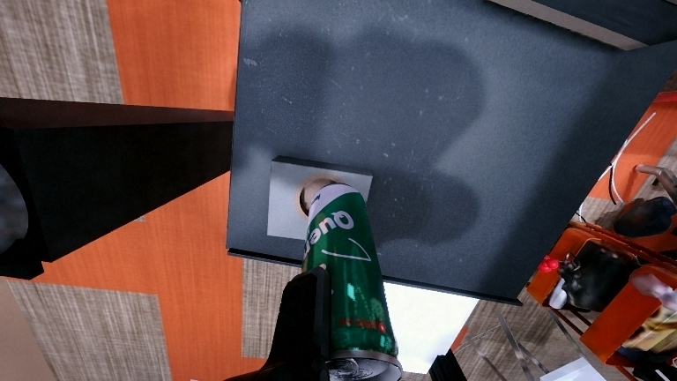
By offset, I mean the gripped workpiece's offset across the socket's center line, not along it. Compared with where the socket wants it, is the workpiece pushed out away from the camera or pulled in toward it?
Pulled in
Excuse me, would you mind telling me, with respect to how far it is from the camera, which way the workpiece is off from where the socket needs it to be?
Too near the camera
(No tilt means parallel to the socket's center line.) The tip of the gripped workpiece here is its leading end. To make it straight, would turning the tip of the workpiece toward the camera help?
No
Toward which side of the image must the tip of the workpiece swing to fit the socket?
Right
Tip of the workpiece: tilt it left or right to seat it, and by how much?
Right by 2°
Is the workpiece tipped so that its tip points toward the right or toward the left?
Its tip points toward the left.
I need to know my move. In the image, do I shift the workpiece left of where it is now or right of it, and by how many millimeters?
Left of it, 15.5 mm
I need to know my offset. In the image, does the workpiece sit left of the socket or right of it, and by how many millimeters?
Right of it, 15.5 mm
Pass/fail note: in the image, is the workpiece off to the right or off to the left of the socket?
Off to the right
